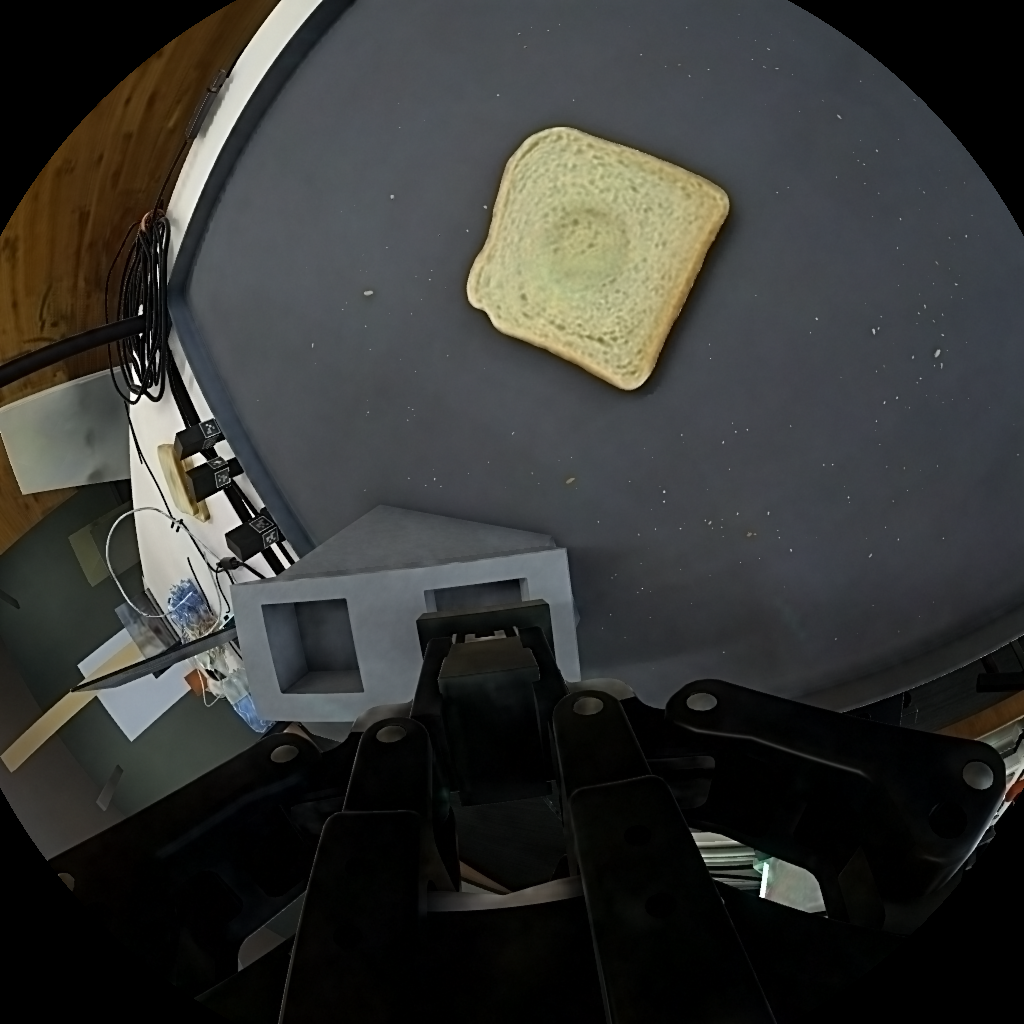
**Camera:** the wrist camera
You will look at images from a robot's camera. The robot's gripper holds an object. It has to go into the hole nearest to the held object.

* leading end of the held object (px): (490, 663)
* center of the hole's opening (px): (482, 634)
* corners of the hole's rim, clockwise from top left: (423, 590), (527, 577), (539, 673), (439, 686)
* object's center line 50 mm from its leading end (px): (497, 723)
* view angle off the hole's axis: 14°
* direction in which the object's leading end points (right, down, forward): [-0.08, 0.09, 0.99]
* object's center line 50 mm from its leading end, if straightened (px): (500, 727)
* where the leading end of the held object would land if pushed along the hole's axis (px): (487, 638)

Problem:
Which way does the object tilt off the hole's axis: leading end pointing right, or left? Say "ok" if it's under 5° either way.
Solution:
ok

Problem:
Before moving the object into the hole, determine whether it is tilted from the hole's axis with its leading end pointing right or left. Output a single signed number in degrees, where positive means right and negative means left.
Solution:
1

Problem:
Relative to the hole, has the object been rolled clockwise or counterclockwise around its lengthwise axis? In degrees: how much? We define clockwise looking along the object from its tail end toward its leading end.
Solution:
0°

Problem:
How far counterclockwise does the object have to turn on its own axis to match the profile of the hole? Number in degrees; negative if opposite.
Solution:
0

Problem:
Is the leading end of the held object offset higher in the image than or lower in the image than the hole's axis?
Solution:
lower

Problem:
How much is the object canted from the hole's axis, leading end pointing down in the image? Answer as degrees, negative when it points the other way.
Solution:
1
